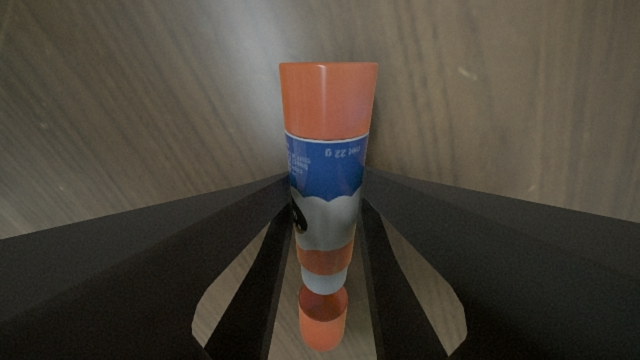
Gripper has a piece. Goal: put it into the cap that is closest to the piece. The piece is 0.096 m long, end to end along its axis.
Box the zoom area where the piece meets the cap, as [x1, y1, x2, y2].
[200, 40, 520, 360]
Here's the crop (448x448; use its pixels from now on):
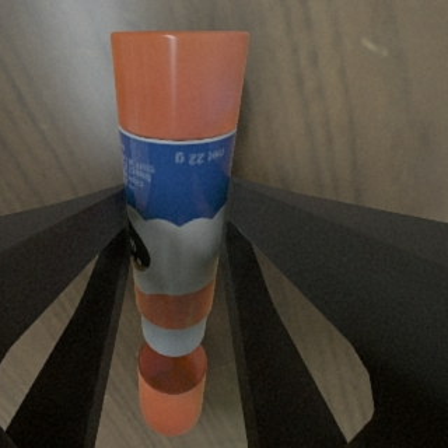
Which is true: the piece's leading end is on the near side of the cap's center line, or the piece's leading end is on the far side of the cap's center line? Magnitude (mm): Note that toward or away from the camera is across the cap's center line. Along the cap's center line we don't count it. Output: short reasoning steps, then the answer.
Leading end at (173, 324), cap at (172, 358)
Gap along the axis ≈ 13.9 mm
Pushed straight in, it lands at (172, 350)
Its miss has a component of 7.9 px to the far side
Scale that way ≈ 2.29 px/mm
Offset = 7.9 / 2.29 = 3.4 mm
So: Far side, 3.4 mm
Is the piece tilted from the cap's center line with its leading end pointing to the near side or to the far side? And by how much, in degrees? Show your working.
If it were straight, the piece would be seen about 43° from end-on
It's seen about 32° from end-on
Its rear end leans 43 - 32 = 11° to the near side, so its leading end points to the far side
So: Far side, 11°
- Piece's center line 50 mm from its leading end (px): (175, 221)
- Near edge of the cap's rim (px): (171, 391)
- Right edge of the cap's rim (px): (204, 359)
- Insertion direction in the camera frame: [-0.02, 0.94, 0.35]
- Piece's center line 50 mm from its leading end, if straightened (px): (177, 205)
